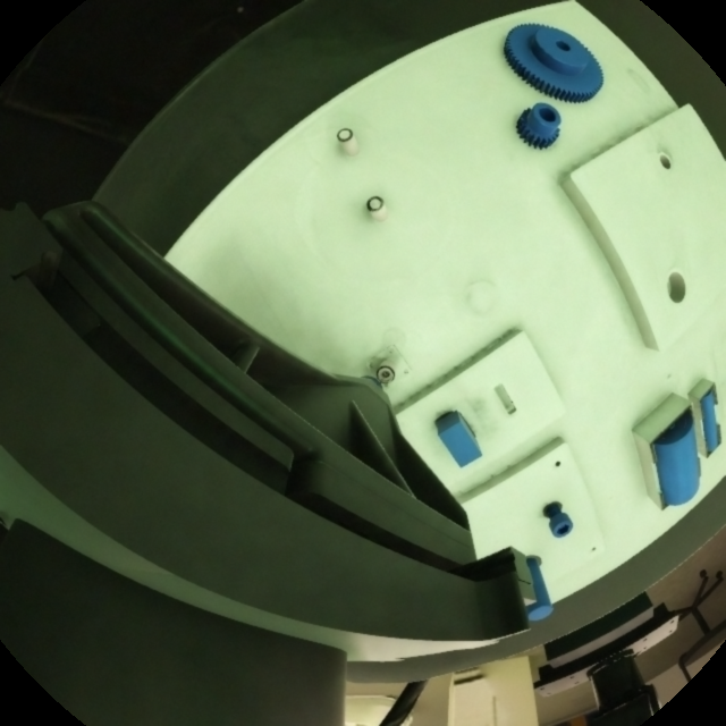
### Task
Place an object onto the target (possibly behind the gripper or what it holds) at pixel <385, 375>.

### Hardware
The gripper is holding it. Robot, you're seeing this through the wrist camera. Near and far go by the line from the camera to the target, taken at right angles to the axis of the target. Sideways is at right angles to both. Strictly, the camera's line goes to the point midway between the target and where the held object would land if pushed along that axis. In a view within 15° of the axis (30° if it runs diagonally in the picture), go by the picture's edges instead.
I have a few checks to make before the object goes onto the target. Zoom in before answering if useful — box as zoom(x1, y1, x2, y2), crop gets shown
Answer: zoom(300, 340, 420, 460)
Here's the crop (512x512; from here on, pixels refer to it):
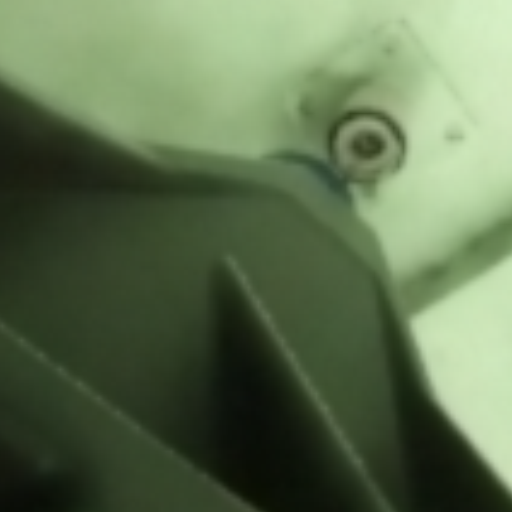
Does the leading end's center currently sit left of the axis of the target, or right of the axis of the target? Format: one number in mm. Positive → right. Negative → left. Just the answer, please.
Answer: -4
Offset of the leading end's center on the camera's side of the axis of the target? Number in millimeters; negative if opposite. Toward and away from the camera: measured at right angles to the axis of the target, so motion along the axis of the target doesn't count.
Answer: -9
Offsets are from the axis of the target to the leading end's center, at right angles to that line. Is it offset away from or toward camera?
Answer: Away
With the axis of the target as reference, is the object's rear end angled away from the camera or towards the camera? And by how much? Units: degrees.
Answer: Hard to tell from this view: probably between 18 degrees towards and 14 degrees away. I'd look again from closer, or from another side.
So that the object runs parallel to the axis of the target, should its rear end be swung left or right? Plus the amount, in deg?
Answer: Unclear from this view: somewhere between 18 degrees left and 14 degrees right. A closer look or another angle would help.
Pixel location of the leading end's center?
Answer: (291, 213)
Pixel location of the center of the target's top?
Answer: (366, 148)
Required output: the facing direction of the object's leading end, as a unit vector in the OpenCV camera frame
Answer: [0.24, -0.28, 0.93]
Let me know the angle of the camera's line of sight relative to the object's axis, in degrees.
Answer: 25 degrees
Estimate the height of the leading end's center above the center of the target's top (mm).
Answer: 3 mm
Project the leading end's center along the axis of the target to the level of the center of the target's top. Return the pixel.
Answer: (295, 206)
